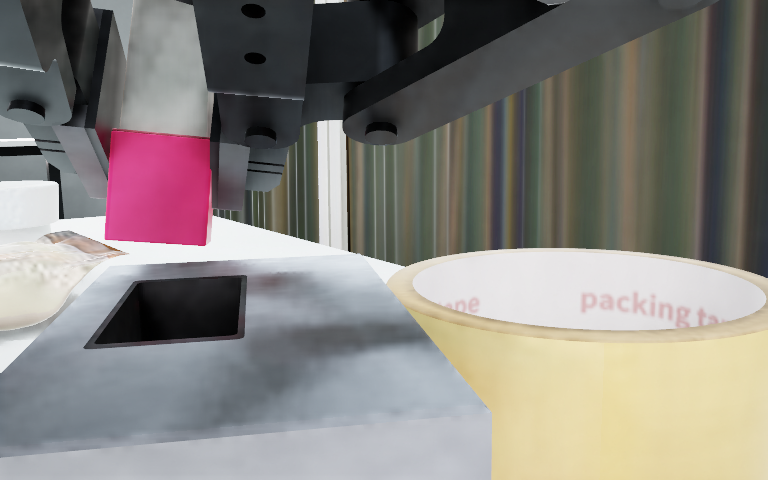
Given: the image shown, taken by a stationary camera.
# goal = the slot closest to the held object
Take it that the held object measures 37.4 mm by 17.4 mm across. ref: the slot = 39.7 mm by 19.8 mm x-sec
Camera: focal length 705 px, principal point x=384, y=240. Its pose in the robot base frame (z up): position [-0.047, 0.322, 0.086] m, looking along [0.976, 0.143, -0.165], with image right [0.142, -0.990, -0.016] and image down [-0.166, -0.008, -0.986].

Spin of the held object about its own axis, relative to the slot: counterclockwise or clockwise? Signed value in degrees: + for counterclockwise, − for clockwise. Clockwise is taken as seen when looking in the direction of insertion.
2
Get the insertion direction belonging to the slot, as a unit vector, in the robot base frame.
[0.00, 0.00, -1.00]
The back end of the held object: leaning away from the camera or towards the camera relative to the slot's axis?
away
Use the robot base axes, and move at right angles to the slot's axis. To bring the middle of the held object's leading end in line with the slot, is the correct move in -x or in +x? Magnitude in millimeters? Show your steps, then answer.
Move right ≈ 2.0 mm, along [0.43, -0.90, 0.00]
Move away from the camera ≈ -26.5 mm, along [0.90, 0.43, 0.00]
x: 2.0 × 0.43 + -26.5 × 0.9 = -23.0 mm
So: 23.0 mm -x
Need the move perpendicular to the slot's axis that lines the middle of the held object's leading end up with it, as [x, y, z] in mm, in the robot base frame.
[-23.1, -13.2, 0.0]
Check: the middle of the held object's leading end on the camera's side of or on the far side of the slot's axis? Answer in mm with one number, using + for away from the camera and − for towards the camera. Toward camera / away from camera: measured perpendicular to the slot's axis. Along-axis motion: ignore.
26.5
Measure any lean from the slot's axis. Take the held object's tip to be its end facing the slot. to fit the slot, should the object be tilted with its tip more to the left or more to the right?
right
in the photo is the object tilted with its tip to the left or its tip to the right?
left
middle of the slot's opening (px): x=180, y=305
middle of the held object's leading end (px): x=164, y=241
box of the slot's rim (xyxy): [92, 277, 241, 344]
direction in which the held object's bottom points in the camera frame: [-0.07, 1.00, 0.00]
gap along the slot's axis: 6.9 mm
